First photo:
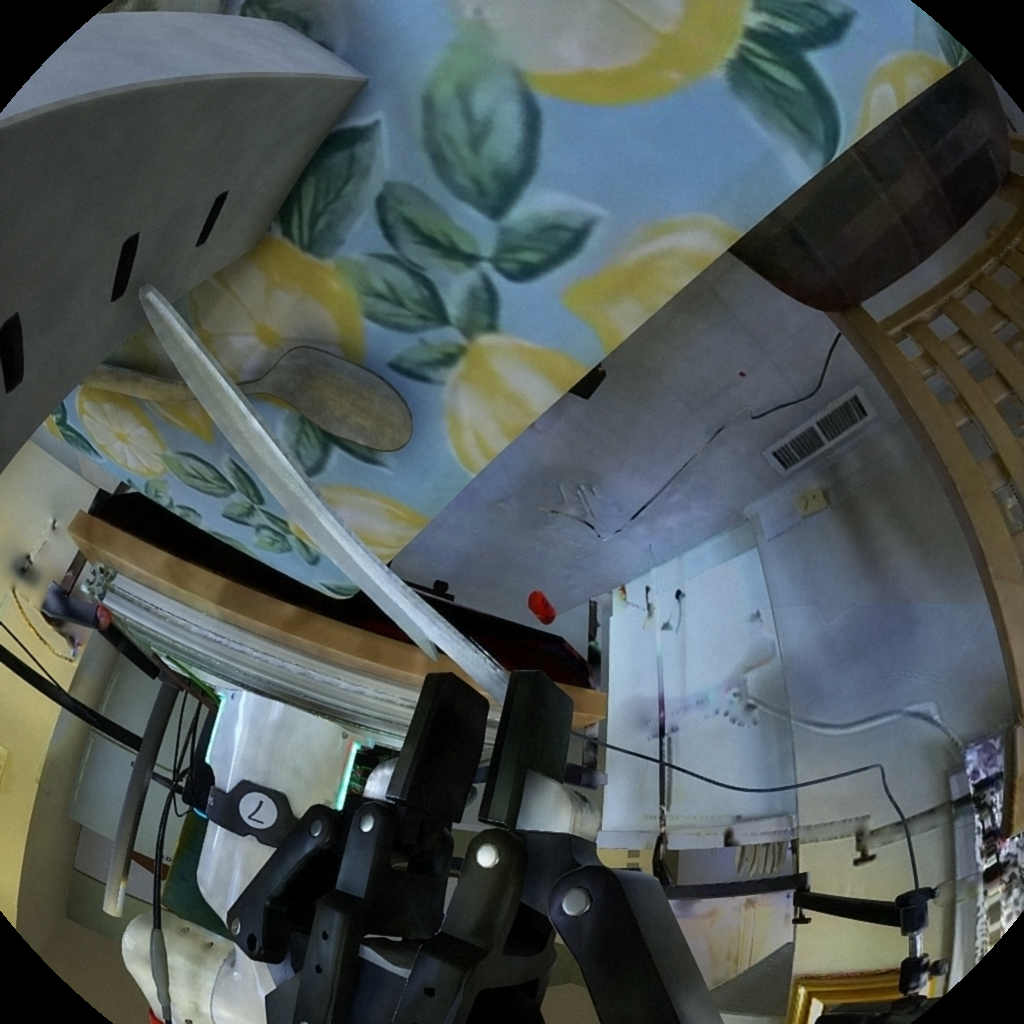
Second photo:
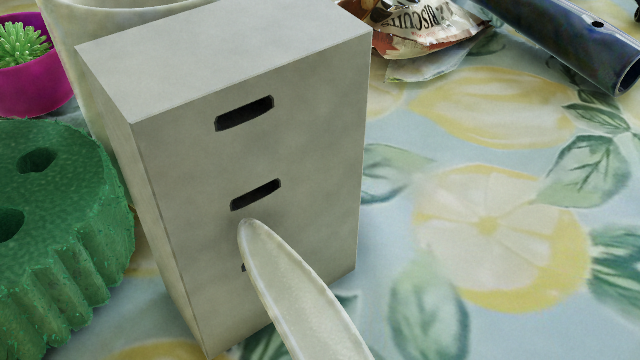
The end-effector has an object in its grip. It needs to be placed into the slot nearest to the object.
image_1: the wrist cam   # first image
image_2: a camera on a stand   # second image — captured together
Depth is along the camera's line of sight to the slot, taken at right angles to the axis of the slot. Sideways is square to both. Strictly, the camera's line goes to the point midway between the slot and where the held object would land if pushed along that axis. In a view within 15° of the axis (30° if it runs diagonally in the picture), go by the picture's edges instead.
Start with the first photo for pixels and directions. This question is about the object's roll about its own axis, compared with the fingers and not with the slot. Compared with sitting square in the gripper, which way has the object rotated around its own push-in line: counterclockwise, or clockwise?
It has rotated counterclockwise, by 8.6 degrees.
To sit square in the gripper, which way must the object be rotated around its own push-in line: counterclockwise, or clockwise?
It must be rotated clockwise, by 8.6 degrees.
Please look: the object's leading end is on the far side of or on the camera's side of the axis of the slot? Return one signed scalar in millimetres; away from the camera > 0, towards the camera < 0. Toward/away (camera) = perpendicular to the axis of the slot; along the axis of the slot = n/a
7.0
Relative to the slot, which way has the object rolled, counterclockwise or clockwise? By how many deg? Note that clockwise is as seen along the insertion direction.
counterclockwise, 8.4°
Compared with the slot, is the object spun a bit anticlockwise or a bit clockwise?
anticlockwise
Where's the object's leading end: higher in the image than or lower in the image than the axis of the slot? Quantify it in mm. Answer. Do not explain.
lower, 1.0 mm
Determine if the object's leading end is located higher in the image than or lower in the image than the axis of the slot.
lower
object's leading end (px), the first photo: (141,287)
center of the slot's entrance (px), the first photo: (124,268)
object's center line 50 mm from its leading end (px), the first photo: (281,469)
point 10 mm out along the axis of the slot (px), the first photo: (157,294)
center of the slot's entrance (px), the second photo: (255,194)
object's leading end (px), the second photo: (243,219)
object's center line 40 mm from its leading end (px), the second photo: (305,317)
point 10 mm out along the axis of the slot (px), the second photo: (275,217)
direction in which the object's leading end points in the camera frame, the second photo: [-0.44, -0.48, 0.76]
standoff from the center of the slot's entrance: 2.6 mm
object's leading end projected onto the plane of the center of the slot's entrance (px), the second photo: (239,213)
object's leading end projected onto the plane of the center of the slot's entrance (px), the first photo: (133,281)
